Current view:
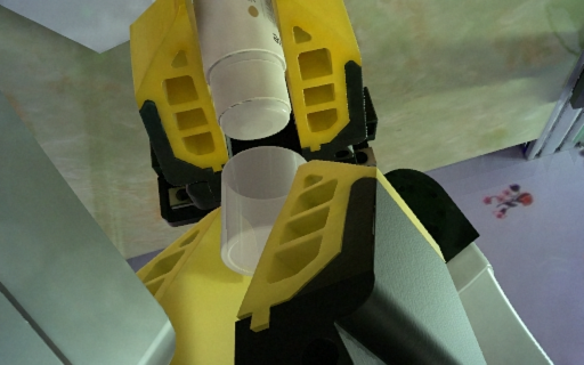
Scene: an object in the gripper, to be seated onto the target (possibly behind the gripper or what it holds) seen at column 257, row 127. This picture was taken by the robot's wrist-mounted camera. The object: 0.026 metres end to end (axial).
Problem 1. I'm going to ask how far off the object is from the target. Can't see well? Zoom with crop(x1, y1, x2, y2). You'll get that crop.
crop(170, 80, 370, 280)
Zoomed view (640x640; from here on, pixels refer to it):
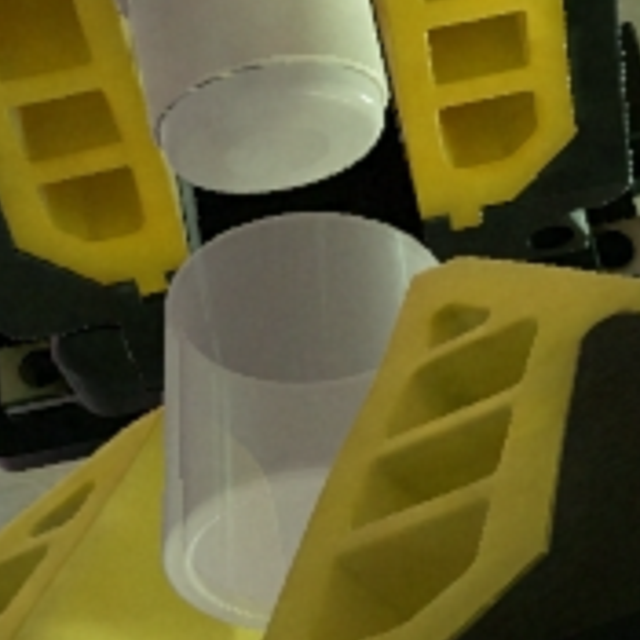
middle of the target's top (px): (279, 152)
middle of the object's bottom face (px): (308, 304)
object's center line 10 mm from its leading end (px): (314, 395)
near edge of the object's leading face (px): (293, 210)
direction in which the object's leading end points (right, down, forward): [-0.08, -0.79, 0.61]
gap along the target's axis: 15.2 mm
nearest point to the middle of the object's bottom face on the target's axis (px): (311, 303)
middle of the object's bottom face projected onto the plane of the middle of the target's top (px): (276, 154)

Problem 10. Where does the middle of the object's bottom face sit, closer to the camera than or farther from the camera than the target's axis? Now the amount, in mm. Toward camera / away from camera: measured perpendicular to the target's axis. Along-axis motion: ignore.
0.2 mm farther

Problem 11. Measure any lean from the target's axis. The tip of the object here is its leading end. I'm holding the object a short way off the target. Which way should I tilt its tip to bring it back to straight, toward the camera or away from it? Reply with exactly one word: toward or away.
toward

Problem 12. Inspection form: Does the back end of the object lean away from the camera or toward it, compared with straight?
The back end leans 18.5° toward the camera.
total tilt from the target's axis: 19.5 deg
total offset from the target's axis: 0.4 mm
